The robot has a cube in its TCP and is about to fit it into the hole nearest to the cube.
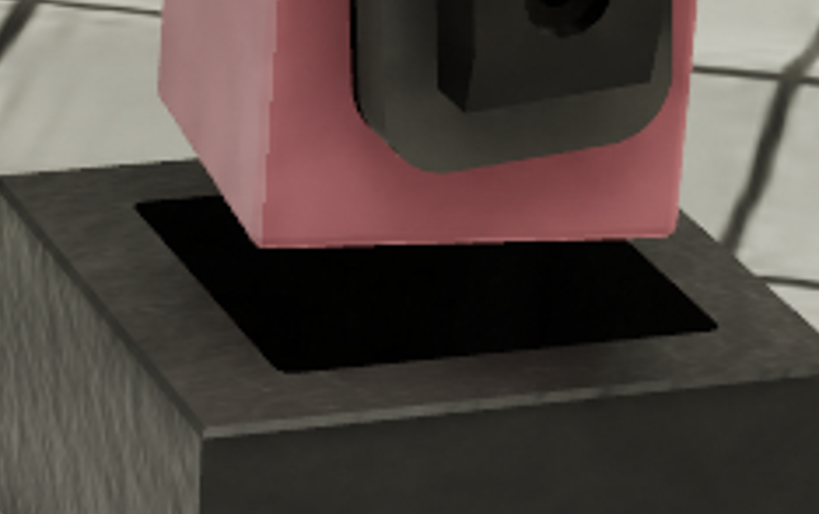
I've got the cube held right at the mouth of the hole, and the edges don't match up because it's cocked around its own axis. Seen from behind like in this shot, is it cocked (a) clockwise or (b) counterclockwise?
a
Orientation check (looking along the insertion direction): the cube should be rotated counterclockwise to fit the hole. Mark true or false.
True
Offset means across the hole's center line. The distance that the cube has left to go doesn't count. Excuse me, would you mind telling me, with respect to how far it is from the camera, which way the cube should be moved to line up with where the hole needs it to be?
Farther from the camera
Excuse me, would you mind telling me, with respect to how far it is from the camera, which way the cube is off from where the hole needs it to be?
Too near the camera
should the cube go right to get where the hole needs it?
yes
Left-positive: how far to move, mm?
-1.1 mm
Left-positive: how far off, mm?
1.1 mm
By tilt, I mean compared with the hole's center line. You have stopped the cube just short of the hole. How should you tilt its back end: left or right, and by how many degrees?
Left, 2°
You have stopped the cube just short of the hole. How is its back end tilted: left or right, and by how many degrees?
Right, 2°
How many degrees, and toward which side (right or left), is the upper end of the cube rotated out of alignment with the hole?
2° to the right
